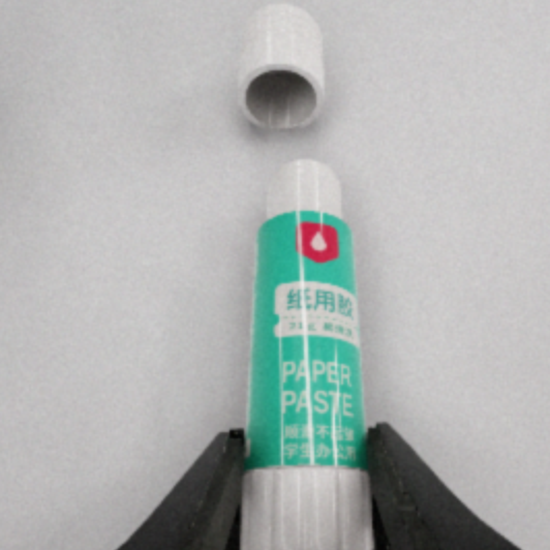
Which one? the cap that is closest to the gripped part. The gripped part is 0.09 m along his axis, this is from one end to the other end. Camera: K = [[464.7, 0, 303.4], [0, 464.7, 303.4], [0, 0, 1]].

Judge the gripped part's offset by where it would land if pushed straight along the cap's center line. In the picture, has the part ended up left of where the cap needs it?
No

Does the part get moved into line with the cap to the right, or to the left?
left

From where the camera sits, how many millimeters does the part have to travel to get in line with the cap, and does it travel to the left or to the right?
7 mm, to the left

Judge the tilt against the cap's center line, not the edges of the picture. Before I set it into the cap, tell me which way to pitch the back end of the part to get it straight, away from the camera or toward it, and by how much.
Away from the camera by 3°

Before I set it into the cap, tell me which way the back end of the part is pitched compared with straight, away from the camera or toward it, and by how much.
Toward the camera by 3°

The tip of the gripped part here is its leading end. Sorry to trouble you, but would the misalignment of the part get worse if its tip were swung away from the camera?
Yes

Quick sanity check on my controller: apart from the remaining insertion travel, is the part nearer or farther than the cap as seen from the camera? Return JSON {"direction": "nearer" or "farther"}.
{"direction": "farther"}

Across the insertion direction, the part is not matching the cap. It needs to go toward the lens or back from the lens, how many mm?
Toward the lens, 2 mm.
